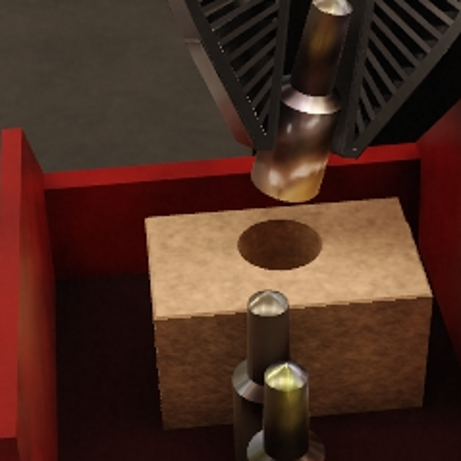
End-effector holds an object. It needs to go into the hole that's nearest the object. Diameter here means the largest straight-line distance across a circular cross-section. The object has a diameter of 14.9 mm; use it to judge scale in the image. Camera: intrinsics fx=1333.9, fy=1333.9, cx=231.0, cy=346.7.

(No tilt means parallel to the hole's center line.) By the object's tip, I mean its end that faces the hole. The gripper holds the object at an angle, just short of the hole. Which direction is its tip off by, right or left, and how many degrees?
Left, 13 degrees
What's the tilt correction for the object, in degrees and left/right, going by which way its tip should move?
13° right
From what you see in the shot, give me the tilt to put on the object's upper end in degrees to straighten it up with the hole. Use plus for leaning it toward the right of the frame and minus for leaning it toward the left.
-13°
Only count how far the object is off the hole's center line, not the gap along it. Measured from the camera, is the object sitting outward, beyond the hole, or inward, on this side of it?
Outward
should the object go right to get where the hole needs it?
no
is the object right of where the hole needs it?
yes
